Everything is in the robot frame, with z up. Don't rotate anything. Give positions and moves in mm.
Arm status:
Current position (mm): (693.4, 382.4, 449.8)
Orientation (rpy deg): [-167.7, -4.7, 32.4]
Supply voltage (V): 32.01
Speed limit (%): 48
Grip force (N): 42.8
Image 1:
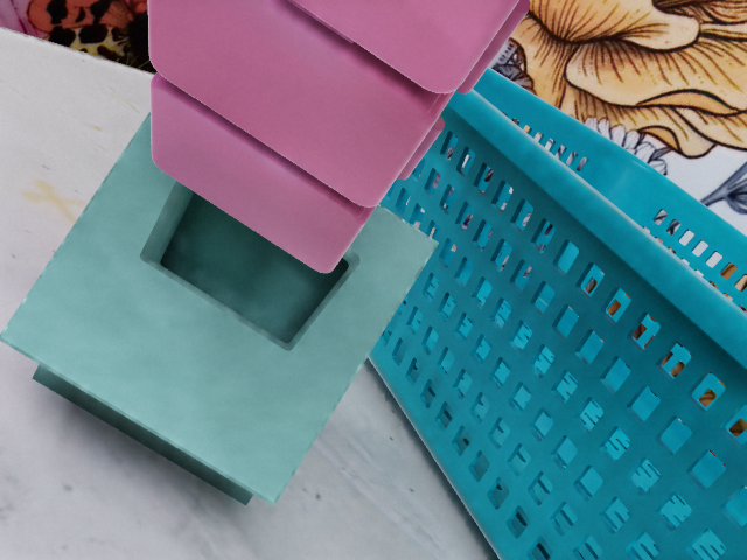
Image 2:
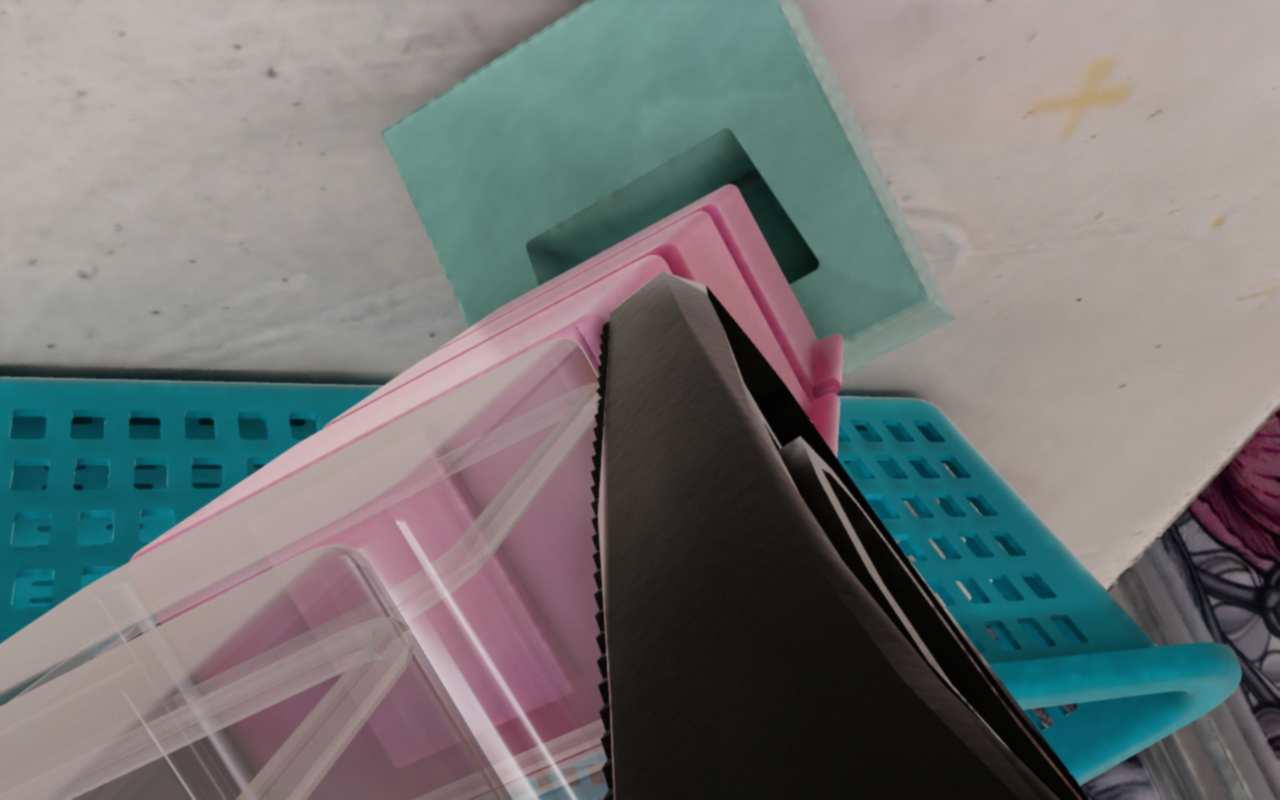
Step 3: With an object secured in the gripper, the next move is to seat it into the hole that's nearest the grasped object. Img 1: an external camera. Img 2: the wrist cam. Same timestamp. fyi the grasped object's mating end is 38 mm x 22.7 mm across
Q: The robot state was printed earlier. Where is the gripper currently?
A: (693.4, 382.4, 449.8)
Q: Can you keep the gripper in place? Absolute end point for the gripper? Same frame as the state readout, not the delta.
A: (693.4, 382.4, 449.8)
